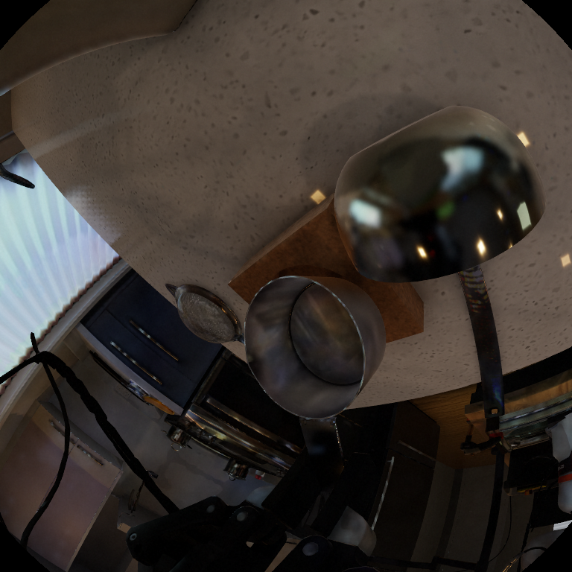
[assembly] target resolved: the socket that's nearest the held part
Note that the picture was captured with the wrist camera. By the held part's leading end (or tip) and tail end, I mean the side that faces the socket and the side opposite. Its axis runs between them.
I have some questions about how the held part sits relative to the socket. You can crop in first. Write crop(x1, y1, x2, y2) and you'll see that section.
crop(200, 180, 480, 460)
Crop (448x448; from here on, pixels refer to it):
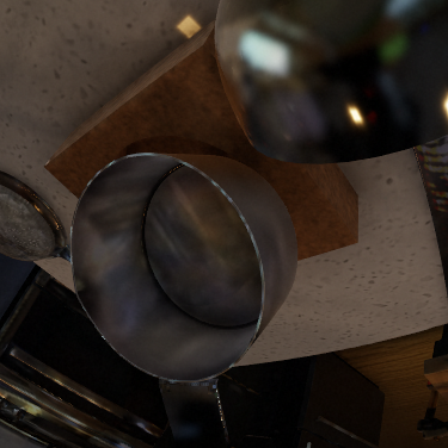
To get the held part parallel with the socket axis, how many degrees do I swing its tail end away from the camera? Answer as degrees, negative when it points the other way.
+27
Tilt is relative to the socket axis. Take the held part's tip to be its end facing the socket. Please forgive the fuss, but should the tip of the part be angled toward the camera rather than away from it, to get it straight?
Yes
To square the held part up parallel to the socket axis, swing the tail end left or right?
Right
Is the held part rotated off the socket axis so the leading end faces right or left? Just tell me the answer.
Right
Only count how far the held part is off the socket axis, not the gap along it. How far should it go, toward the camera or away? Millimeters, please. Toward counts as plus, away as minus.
-12.2 mm
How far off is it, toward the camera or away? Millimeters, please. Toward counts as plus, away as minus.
+12.2 mm
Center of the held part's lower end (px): [212, 246]
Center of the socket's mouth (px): [185, 204]
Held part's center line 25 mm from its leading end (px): [156, 272]
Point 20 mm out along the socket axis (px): [166, 250]
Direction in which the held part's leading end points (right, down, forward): [0.65, -0.09, 0.75]
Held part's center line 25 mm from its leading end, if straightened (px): [185, 323]
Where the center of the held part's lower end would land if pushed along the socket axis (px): [229, 193]
